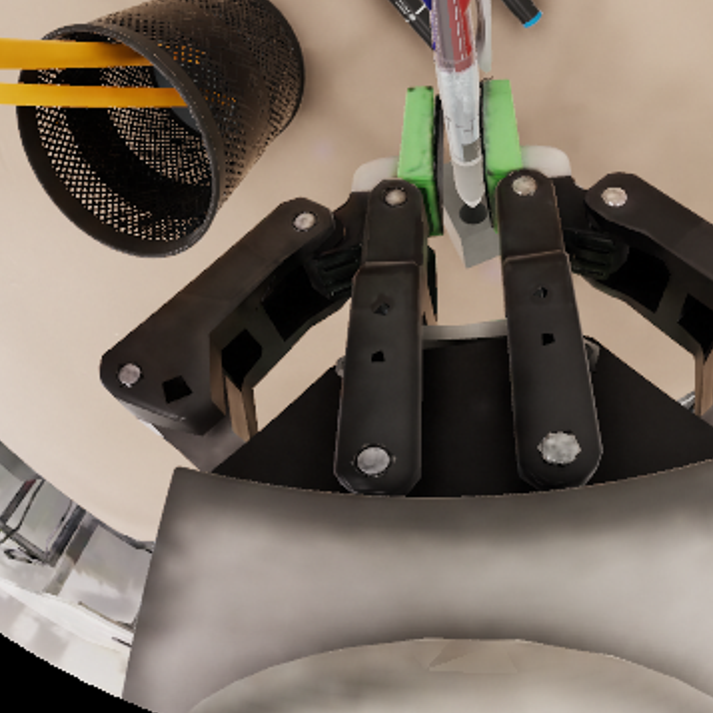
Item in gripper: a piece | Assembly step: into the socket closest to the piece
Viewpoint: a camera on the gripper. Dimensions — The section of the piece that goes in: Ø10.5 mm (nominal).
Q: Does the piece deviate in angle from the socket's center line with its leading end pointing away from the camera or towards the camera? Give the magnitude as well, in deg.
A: away, 15.5°

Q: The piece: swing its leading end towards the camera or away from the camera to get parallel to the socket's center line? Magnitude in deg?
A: towards, 15.5°

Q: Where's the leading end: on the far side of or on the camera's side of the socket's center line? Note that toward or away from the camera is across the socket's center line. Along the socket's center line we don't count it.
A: far side

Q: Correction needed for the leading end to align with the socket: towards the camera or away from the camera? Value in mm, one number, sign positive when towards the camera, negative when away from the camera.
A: 3.1
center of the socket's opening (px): (473, 213)
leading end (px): (473, 203)
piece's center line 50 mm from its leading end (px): (466, 151)
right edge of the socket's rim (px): (487, 210)
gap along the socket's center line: 2.3 mm
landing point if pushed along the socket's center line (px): (473, 206)
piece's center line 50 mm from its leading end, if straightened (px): (461, 119)
